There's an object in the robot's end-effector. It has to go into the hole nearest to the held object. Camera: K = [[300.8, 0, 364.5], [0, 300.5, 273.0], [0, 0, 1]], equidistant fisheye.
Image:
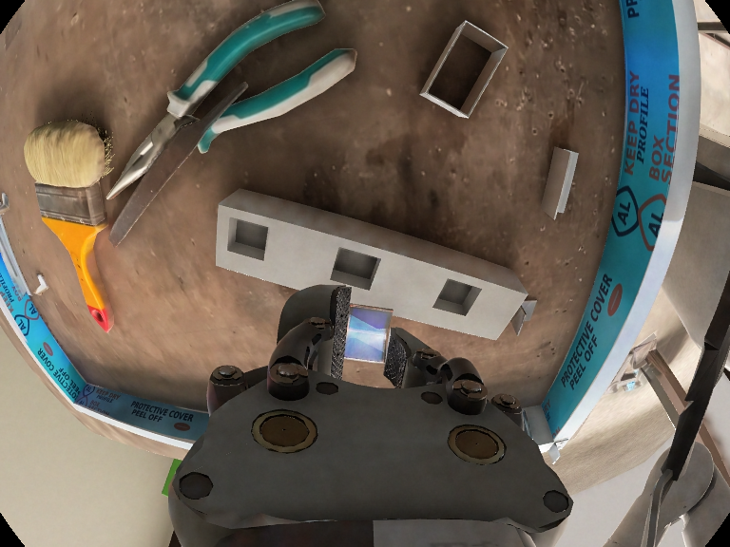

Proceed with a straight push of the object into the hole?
No. Swing the object's back end 4° closer to the camera, pivoting on its leading end. Twist it 8° clockwise, as seen from its back end. Shift the object 10 mm left and 12 mm closer to the camera. Then push it straight in.
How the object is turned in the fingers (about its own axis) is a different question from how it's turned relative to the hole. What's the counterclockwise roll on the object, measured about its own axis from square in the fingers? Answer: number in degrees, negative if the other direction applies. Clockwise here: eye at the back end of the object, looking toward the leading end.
-2
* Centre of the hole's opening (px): (354, 269)
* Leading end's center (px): (368, 320)
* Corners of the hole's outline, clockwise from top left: (339, 246), (381, 258), (369, 290), (329, 279)
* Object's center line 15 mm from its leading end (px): (367, 342)
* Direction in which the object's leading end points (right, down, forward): [0.06, -0.58, 0.81]
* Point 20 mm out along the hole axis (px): (351, 290)
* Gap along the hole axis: 28 mm
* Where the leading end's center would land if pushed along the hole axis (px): (370, 288)
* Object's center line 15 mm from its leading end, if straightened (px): (367, 341)
